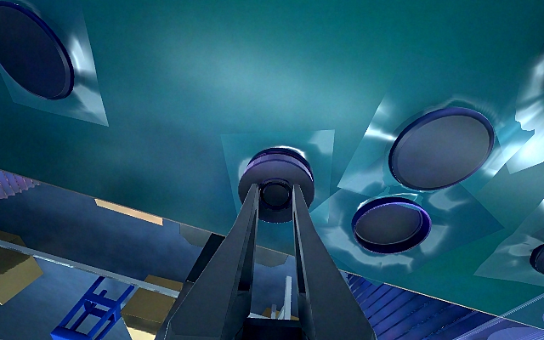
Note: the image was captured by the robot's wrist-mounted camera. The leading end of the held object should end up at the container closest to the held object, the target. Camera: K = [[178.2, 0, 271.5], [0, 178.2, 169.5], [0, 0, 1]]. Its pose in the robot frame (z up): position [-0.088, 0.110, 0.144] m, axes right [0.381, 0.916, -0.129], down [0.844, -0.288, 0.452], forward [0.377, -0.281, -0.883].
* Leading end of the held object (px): [276, 186]
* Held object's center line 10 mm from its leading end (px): [276, 193]
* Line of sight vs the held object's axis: 32°
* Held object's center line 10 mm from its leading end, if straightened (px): [274, 193]
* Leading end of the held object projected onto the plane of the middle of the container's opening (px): [278, 176]

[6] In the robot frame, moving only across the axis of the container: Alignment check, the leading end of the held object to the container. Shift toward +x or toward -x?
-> +x

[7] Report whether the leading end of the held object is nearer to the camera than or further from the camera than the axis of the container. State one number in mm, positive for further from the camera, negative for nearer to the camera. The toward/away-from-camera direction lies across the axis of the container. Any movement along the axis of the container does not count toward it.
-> -7.6

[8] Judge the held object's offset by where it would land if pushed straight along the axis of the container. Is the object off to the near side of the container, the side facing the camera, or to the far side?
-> near

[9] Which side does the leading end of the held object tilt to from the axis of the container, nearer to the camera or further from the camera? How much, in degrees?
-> Further, 1°

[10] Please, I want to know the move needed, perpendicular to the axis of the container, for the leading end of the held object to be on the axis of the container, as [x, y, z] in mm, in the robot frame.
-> [7.0, -3.2, 0.0]

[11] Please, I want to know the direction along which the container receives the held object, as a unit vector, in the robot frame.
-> [0.00, 0.00, -1.00]
